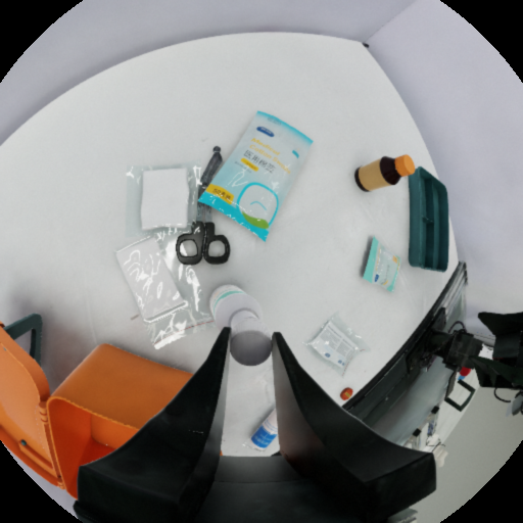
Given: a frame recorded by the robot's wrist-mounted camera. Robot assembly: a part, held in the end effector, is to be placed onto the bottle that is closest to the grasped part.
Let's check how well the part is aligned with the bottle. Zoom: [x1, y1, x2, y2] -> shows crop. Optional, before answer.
[180, 280, 290, 390]
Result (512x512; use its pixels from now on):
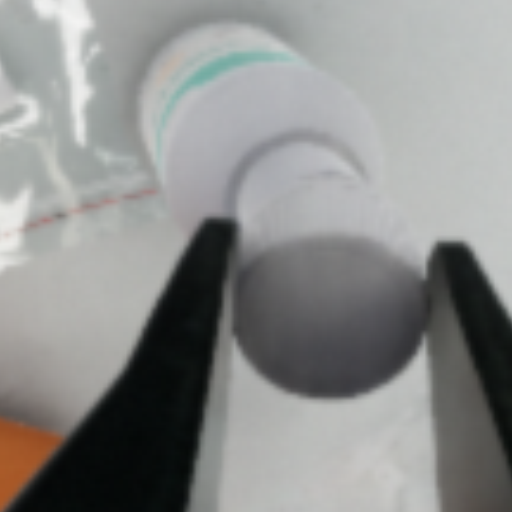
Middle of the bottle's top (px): (325, 236)
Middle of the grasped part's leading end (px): (327, 261)
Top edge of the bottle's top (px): (324, 171)
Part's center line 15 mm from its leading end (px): (329, 304)
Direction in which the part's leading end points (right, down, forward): [-0.07, -0.07, 1.00]
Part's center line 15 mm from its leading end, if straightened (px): (356, 299)
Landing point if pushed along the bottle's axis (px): (302, 229)

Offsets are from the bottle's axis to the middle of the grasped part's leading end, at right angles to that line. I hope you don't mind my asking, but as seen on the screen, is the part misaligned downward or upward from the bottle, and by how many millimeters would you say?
Upward, 1.6 mm

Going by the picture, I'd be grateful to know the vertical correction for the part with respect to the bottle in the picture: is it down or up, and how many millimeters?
Down, 1.6 mm

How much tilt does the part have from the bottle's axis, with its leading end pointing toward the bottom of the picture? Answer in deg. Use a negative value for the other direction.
-1

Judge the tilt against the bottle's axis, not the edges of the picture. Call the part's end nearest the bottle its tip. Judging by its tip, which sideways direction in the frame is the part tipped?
Right

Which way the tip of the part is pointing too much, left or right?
It points too much to the right.
